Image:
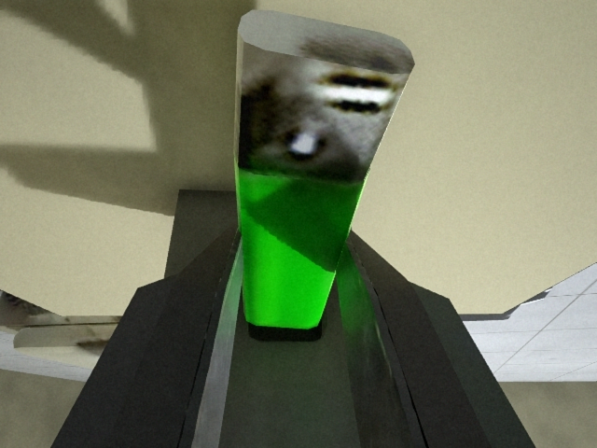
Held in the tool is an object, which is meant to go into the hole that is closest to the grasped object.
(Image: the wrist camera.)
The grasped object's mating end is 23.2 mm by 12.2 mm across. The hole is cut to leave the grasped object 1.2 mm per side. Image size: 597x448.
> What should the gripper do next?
Swing the object's back end 10.5° down in the image, pivoting on its leading end. Twist it 3.1° counterclockwise, as seen from its back end. Shift the object 1.6 mm right and 0.9 mm down in the image. Then push it straight in.
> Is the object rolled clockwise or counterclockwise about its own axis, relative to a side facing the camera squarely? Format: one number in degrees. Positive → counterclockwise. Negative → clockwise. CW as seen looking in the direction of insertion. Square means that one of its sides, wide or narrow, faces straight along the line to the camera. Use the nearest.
4.5
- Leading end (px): (282, 308)
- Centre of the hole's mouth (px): (287, 317)
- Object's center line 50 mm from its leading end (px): (300, 193)
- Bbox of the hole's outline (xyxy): [246, 295, 327, 341]
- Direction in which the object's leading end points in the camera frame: [-0.10, 0.63, 0.77]
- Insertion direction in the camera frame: [-0.07, 0.47, 0.88]
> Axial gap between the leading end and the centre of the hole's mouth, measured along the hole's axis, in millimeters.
Hard to tell when looking along the axis: probably 0 to 13 mm. A look from the side would help.
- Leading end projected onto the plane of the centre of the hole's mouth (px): (282, 314)
